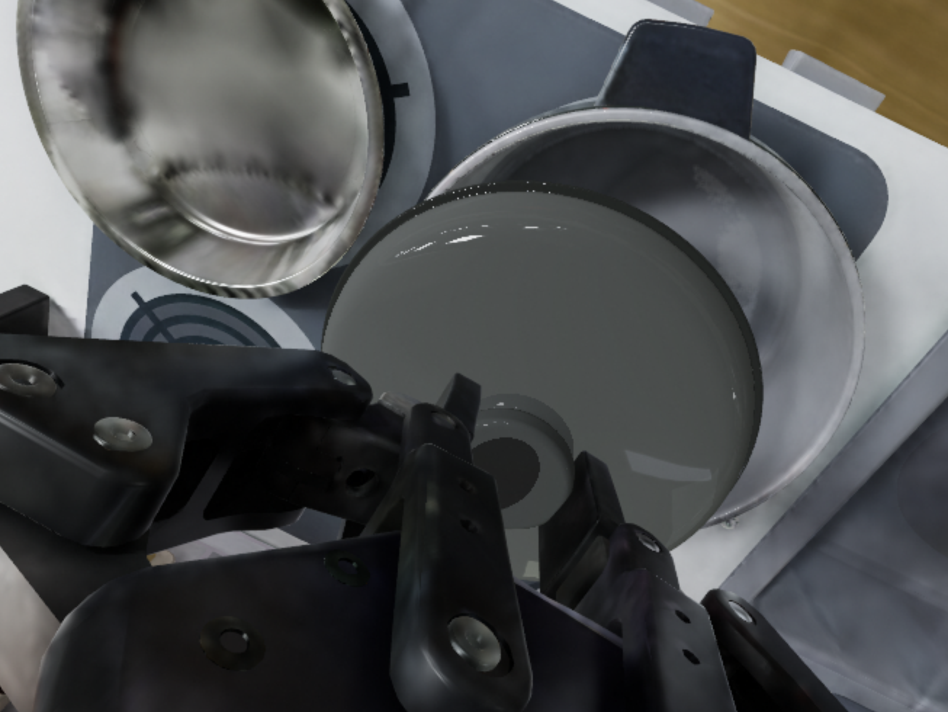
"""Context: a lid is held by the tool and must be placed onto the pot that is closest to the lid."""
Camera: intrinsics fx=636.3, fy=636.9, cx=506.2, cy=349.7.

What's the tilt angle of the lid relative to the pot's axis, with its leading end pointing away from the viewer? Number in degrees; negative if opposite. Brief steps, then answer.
If it were straight, the lid would be seen about 32° from end-on
It's seen about 33° from end-on
Its tail end leans 33 - 32 = 1° away from the viewer, so its leading end points toward the viewer
So: -1

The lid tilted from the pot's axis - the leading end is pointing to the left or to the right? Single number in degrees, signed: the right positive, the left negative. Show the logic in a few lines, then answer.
Leading end at (529, 399)
30 mm back along its center line: (508, 465)
If it were straight, that would be at (507, 463)
The difference has a component of 1.3 px to the right
At about 4.22 px/mm, that's 1.3 / 4.22 = 0.3 mm
Its tail end leans asin(0.3 / 30) = 1° that way, so its leading end points to the left
So: -1

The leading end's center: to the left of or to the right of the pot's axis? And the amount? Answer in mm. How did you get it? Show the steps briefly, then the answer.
Leading end at (529, 399), pot at (606, 358)
Gap along the axis ≈ 1.9 mm
Pushed straight on, it lands at (530, 395)
Its miss has a component of 64.1 px to the left
Scale that way ≈ 3.69 px/mm
Offset = 64.1 / 3.69 = 17.4 mm
So: 17.4 mm left

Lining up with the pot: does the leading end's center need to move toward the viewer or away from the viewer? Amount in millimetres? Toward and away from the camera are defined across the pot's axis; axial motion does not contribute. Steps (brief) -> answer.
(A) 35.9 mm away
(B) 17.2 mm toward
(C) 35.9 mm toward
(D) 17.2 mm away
Leading end at (529, 399), pot at (606, 358)
Gap along the axis ≈ 1.9 mm
Pushed straight on, it lands at (530, 395)
Its miss has a component of 55.2 px away from the viewer
Scale that way ≈ 3.2 px/mm
Offset = 55.2 / 3.2 = 17.2 mm
So: B
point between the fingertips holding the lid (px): (510, 450)
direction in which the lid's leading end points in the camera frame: [0.20, -0.46, 0.87]
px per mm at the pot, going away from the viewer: 3.4
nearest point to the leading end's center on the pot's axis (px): (605, 361)
